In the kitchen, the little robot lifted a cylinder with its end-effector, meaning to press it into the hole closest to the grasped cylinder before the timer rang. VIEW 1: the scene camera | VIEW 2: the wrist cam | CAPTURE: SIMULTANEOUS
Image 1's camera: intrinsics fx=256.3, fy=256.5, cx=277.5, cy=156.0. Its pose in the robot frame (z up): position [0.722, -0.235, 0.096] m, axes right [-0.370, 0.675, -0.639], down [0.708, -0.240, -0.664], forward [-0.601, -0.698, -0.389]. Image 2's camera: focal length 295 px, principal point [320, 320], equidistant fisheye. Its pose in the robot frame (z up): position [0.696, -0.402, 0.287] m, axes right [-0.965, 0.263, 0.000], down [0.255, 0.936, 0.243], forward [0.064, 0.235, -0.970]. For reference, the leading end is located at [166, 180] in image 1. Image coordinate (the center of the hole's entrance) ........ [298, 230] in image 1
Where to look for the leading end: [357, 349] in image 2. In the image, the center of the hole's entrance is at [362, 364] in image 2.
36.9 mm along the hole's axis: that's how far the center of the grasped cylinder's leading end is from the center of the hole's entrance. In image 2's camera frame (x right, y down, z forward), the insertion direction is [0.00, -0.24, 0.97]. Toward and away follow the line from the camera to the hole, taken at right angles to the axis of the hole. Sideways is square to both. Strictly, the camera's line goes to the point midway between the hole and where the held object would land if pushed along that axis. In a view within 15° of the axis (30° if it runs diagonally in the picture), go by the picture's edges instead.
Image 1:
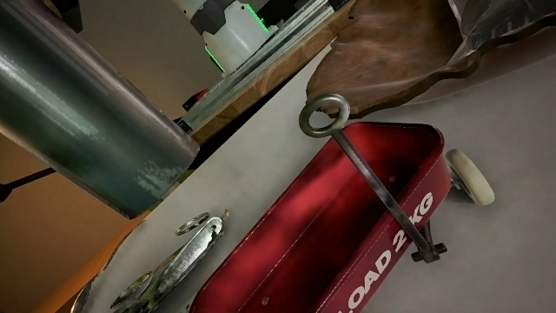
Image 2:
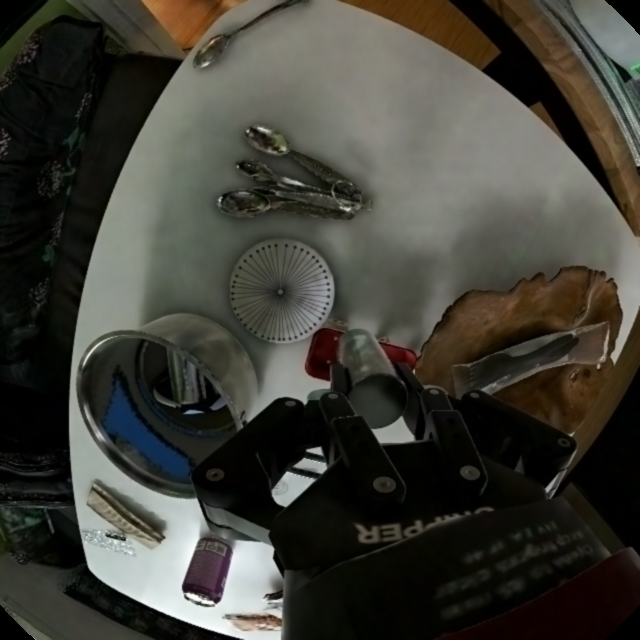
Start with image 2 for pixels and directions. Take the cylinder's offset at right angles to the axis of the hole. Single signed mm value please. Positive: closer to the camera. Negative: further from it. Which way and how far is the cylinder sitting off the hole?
29.6
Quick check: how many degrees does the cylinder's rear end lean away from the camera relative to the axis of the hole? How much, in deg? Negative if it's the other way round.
-0.1
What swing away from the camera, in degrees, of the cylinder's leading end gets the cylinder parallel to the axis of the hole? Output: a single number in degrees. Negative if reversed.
-0.1
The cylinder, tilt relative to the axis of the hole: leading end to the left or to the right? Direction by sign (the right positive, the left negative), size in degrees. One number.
-0.6
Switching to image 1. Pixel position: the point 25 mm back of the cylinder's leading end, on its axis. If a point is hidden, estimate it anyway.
[100, 127]
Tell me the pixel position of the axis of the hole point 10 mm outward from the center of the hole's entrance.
[278, 212]
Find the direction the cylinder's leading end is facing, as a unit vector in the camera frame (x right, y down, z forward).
[0.64, 0.67, 0.38]
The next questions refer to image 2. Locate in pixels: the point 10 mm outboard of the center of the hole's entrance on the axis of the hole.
[363, 368]
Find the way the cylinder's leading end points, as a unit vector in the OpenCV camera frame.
[-0.01, -0.24, 0.97]
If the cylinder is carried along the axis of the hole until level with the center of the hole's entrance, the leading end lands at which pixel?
[351, 334]
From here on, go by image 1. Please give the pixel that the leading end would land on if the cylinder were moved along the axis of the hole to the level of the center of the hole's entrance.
[241, 238]
